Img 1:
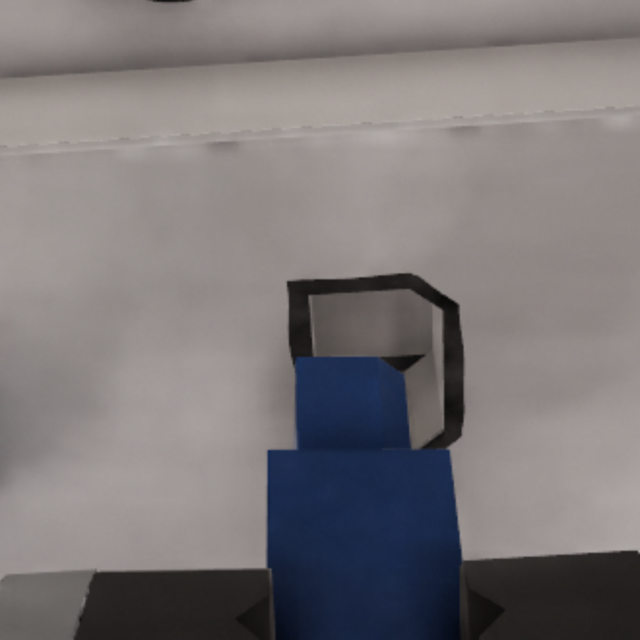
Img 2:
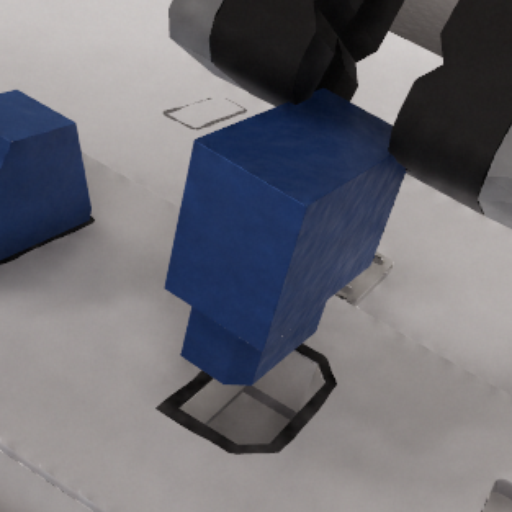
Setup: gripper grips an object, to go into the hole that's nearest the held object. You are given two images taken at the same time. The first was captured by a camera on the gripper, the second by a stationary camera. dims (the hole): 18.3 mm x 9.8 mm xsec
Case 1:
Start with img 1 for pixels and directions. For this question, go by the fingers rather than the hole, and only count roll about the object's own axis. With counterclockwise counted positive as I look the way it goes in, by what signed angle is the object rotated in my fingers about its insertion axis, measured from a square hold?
-3°
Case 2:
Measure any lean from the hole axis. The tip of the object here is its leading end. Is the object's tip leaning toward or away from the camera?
It's leaning toward the camera.
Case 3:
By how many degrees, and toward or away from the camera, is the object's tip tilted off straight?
4 degrees, toward the camera.
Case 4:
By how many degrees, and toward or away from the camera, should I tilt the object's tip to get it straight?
4 degrees, away from the camera.
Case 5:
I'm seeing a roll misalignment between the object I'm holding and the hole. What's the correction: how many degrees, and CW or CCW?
4° CCW
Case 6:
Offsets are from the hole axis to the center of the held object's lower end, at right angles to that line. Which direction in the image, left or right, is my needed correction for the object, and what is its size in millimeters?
Right, 2.7 mm
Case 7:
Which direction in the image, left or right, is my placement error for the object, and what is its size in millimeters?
Left, 2.7 mm
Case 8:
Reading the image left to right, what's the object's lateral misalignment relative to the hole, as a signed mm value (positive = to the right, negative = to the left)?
-2.7 mm
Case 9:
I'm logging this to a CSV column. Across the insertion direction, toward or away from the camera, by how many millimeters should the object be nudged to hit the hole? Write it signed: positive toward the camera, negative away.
-0.7
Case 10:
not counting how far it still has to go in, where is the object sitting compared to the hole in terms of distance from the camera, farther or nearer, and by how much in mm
nearer, 0.7 mm
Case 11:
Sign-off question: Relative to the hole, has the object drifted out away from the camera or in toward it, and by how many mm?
In toward the camera, 0.7 mm
